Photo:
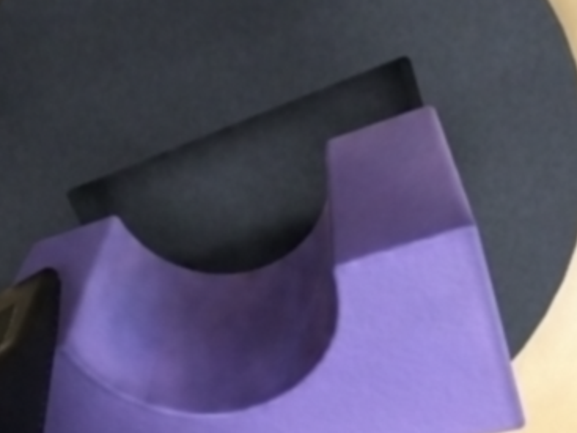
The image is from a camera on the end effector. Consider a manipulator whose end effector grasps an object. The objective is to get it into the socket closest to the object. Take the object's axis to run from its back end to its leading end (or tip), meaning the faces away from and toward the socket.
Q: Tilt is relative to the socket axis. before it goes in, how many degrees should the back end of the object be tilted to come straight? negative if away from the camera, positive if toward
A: +14°

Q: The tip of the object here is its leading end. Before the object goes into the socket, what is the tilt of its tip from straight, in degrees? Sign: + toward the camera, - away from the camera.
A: +14°

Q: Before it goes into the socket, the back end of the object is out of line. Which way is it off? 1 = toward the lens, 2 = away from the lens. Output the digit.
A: 2
